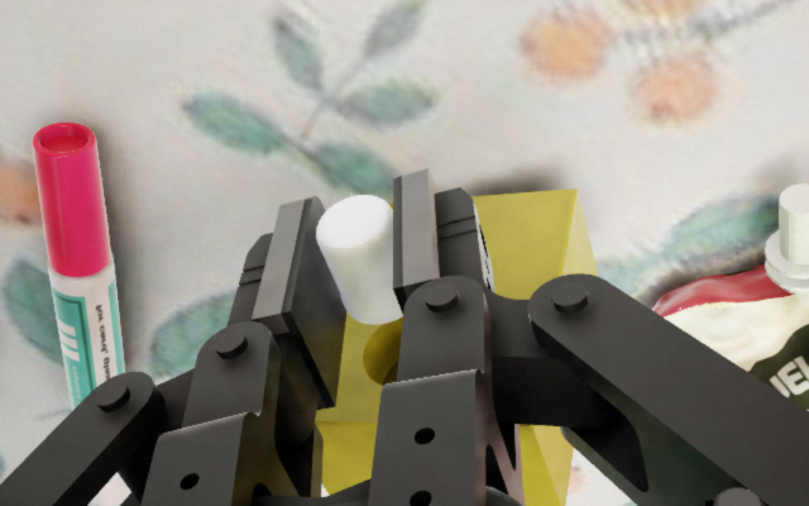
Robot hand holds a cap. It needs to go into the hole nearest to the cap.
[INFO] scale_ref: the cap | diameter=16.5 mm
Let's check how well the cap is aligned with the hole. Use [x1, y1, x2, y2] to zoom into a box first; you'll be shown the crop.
[240, 110, 540, 410]
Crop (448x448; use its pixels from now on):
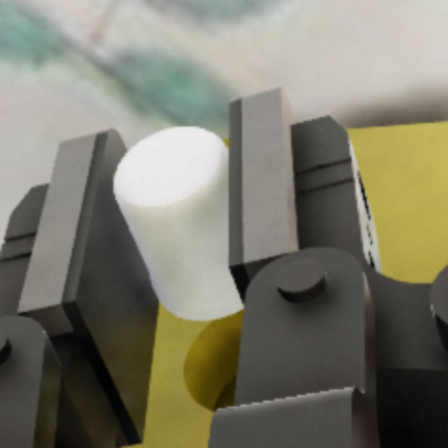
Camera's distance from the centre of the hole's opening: 18.8 cm
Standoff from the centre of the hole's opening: 2.02 cm
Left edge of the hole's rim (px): (185, 387)
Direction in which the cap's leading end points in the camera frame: [0.28, 0.68, 0.67]
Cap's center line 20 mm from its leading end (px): (166, 162)
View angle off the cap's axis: 46 deg
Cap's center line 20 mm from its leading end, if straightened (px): (163, 156)
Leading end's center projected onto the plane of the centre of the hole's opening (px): (263, 371)

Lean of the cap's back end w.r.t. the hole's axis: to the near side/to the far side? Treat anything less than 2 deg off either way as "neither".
Near side

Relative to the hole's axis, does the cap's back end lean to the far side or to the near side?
Near side
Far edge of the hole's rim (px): (233, 308)
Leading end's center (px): (216, 271)
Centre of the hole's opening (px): (254, 354)

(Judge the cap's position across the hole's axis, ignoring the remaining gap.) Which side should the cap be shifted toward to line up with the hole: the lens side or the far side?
the far side

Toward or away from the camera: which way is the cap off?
Toward the camera
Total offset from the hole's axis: 0.36 cm
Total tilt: 4 deg
